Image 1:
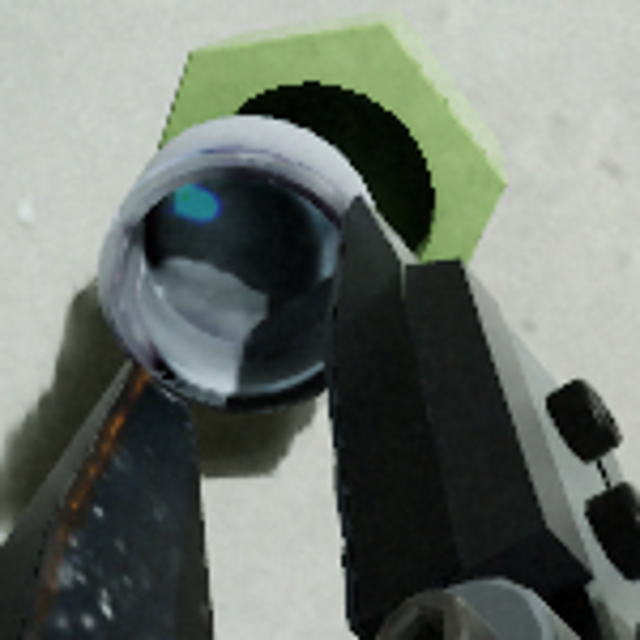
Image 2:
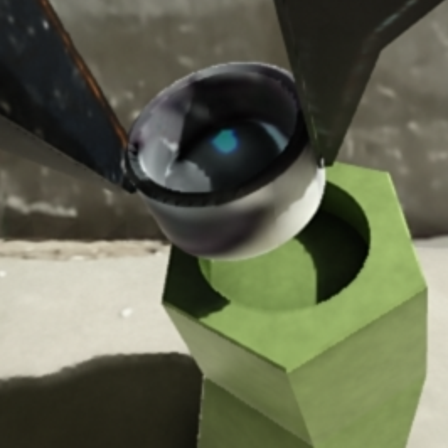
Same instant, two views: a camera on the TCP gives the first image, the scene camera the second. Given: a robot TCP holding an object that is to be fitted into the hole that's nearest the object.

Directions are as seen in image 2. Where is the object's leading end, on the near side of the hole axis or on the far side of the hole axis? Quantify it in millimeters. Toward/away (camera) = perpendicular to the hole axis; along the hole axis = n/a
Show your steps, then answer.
Image 2: leading end at x=236, y=185, hole at x=278, y=233
Image 1: leading end at x=252, y=238, hole at x=312, y=206
Let g be the gap along the axis, d the offset away from image 2's camera, and s the offset to the right in image 2
s ≈ -4.6 mm
In image 2 it looks 9.5 mm out along the axis: 0.65 g + 0.76 d + 0.03 s = 9.5
In image 1 it looks -4.2 mm across the axis (right is positive): -0.98 d + 0.17 s = -4.2
Solving: g = 10.7 mm, d = 3.5 mm
Answer: 3.5 mm to the far side
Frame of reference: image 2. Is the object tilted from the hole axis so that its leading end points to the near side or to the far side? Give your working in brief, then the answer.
If it were straight, the object would be seen about 47° from end-on
It's seen about 40° from end-on
Its tail end leans 47 - 40 = 7° to the near side, so its leading end points to the far side
Answer: far side
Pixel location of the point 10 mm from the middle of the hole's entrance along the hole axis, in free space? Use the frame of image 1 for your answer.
x=300, y=226
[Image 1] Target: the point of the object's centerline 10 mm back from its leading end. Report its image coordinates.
x=242, y=273
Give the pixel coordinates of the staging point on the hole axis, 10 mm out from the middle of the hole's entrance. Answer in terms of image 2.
x=267, y=195
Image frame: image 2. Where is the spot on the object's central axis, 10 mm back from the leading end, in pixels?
x=220, y=148
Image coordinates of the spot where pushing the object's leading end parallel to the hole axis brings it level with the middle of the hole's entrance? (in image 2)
x=250, y=226
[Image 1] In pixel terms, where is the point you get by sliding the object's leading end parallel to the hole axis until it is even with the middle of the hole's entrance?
x=268, y=215
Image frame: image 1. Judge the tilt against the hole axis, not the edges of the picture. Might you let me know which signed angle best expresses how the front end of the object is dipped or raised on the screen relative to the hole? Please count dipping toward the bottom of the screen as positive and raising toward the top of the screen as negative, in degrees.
-7°
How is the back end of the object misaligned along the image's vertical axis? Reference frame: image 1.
Tilted down
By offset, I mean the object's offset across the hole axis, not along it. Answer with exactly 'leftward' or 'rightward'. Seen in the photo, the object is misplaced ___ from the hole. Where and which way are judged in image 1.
leftward
